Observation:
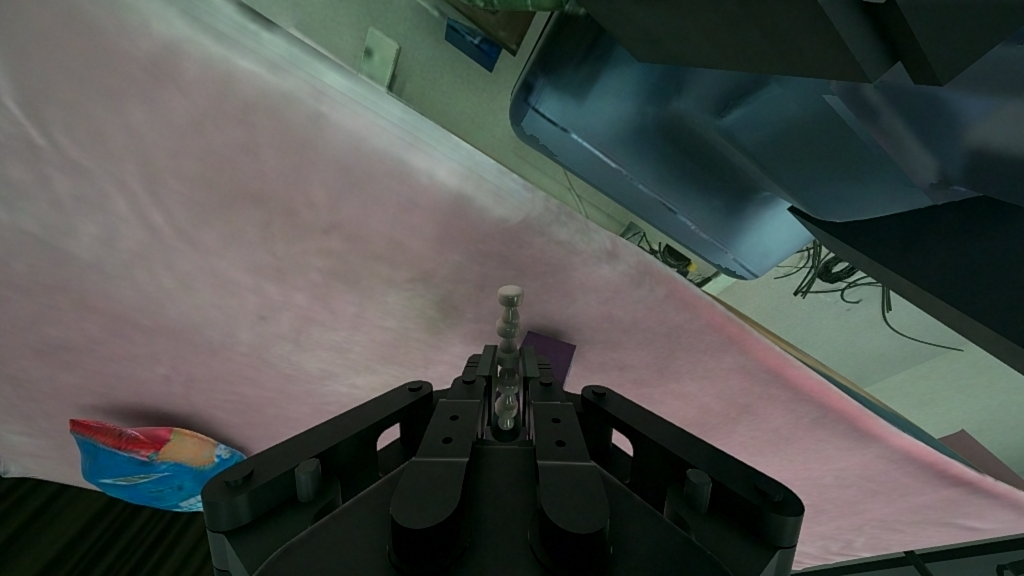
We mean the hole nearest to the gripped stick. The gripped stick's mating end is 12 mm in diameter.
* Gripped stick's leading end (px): (506, 424)
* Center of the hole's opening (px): (505, 427)
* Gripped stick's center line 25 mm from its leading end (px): (506, 389)
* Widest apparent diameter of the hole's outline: 31 px
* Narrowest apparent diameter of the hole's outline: 31 px
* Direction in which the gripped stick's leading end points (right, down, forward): [-0.02, 0.92, 0.40]
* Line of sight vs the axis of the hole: 27°
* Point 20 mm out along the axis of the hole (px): (505, 408)
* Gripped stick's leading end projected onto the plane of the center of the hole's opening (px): (506, 427)
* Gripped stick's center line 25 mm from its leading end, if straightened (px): (506, 399)

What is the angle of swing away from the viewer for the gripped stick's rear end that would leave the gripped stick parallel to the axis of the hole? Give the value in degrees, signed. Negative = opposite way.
-14
